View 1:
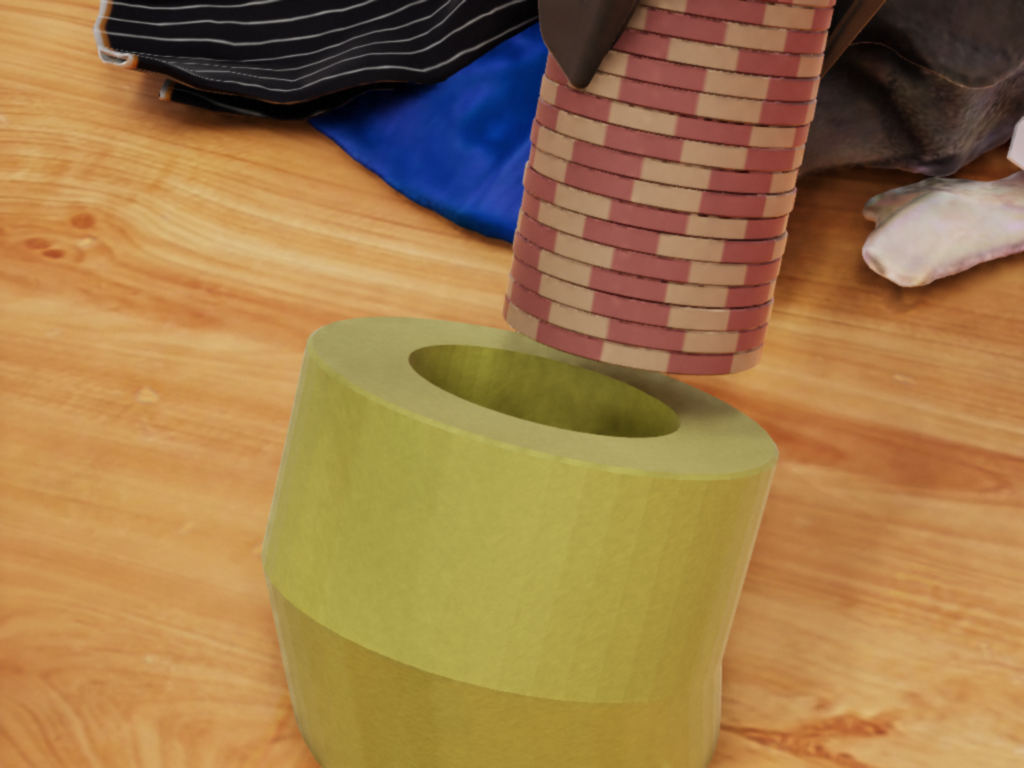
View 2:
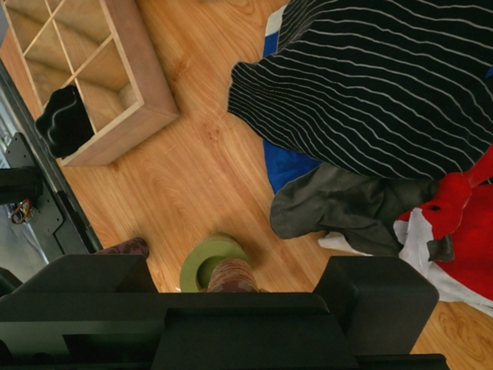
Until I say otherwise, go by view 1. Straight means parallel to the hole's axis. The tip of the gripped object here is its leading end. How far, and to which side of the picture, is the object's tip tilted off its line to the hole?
4° to the right
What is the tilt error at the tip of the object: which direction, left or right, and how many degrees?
Right, 4°
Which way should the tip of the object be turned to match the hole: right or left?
Left
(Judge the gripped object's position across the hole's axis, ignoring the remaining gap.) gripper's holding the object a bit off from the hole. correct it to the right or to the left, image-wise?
to the left
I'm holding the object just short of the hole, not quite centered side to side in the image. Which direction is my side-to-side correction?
Leftward.
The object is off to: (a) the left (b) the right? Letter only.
b
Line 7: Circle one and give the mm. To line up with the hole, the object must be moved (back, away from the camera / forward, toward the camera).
Forward, toward the camera, 9.6 mm
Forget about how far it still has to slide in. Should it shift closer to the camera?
Yes
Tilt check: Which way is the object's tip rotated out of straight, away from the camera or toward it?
The tip is rotated 2° away from the camera.
